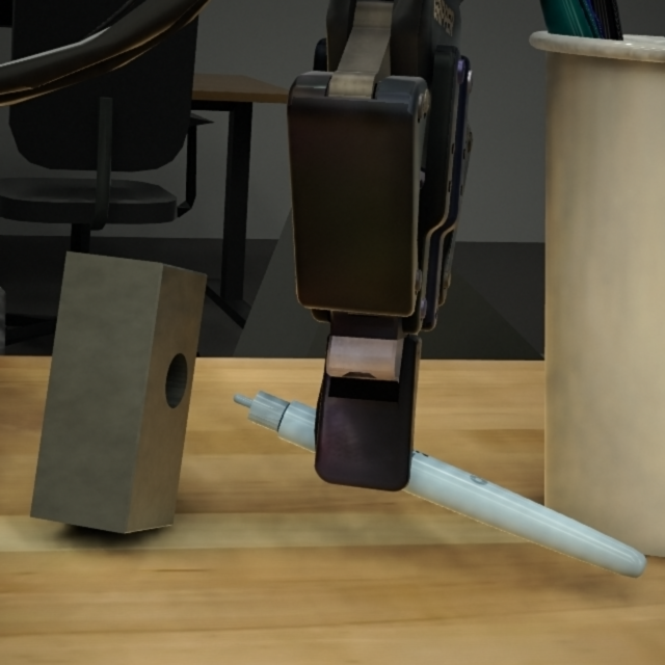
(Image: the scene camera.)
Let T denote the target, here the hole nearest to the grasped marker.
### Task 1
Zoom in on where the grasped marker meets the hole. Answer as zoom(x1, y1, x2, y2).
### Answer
zoom(90, 230, 330, 470)
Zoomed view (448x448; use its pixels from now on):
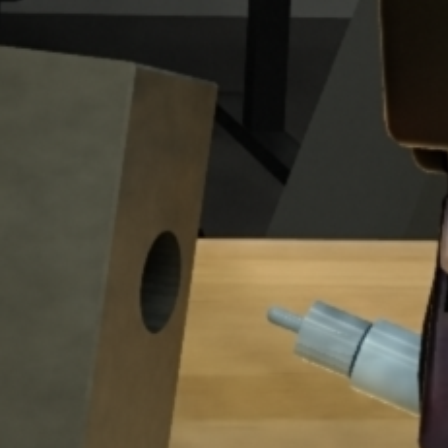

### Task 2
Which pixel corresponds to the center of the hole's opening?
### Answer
(160, 282)

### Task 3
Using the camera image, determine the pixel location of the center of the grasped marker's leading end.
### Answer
(267, 312)

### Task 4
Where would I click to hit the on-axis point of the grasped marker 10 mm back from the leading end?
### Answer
(333, 339)

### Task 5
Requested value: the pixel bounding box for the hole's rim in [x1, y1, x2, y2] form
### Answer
[140, 230, 181, 333]

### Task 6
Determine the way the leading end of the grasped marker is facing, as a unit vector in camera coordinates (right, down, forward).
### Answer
[-0.91, -0.37, 0.17]

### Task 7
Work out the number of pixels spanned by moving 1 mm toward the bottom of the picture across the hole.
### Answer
7.2

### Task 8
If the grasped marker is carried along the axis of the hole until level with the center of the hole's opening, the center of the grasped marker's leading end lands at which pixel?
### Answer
(159, 296)

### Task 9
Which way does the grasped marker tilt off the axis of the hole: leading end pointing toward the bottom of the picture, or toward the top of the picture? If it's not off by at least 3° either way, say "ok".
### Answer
up

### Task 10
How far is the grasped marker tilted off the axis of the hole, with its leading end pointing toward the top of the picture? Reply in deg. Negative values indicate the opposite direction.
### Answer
14

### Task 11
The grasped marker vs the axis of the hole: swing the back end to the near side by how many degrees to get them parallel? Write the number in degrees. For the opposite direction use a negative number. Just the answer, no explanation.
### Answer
7

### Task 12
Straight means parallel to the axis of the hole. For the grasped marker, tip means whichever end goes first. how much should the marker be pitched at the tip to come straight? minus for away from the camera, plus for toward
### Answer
-7°

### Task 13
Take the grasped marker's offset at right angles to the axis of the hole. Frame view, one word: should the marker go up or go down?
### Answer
up

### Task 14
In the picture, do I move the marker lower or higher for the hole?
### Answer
Move it higher in the picture.
